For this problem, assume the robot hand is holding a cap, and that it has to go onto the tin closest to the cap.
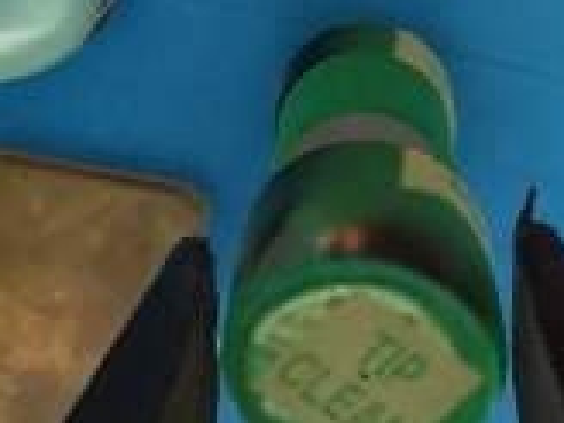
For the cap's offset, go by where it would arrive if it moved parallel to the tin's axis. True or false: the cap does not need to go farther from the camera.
False
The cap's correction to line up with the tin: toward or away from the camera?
Away
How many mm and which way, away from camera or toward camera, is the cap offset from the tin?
3.2 mm toward the camera.
